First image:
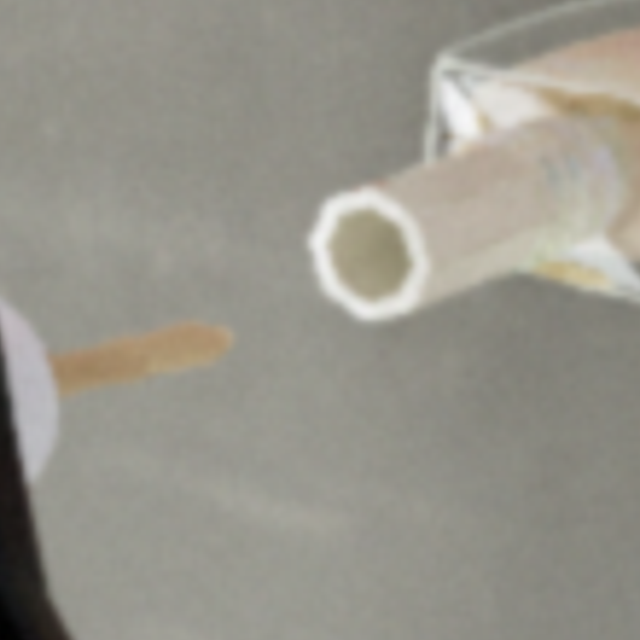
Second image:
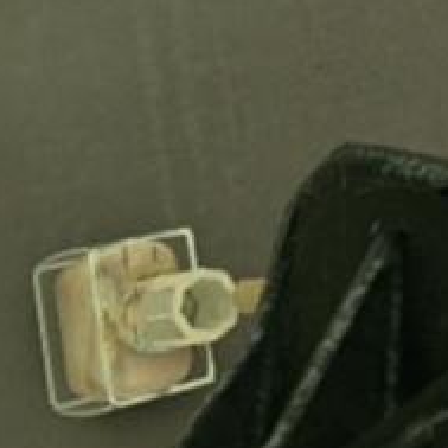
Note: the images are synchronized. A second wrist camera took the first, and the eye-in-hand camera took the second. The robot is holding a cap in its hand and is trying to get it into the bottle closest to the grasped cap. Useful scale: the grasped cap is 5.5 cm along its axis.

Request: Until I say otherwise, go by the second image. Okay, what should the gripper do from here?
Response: Swing the cap's rear end 7 degrees nearer to the camera, pivoting on its leading end. Move the cap 2.0 mm further from the camera. Then push it straight in.
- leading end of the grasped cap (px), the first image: x=221, y=337
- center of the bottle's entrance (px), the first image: x=369, y=255
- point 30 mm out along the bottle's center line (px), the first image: x=122, y=353
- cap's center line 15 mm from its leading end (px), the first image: x=92, y=367
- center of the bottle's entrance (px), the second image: x=206, y=304
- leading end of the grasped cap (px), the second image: x=236, y=298
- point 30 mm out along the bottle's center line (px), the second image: x=279, y=289
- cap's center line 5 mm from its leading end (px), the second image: x=252, y=295
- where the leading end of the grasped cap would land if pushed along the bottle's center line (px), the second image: x=193, y=307
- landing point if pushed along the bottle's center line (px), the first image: x=367, y=278
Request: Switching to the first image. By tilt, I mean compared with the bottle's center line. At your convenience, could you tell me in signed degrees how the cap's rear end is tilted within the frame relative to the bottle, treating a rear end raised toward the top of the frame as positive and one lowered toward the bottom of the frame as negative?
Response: +6°
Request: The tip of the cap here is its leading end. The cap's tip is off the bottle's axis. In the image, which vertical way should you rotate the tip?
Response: Up
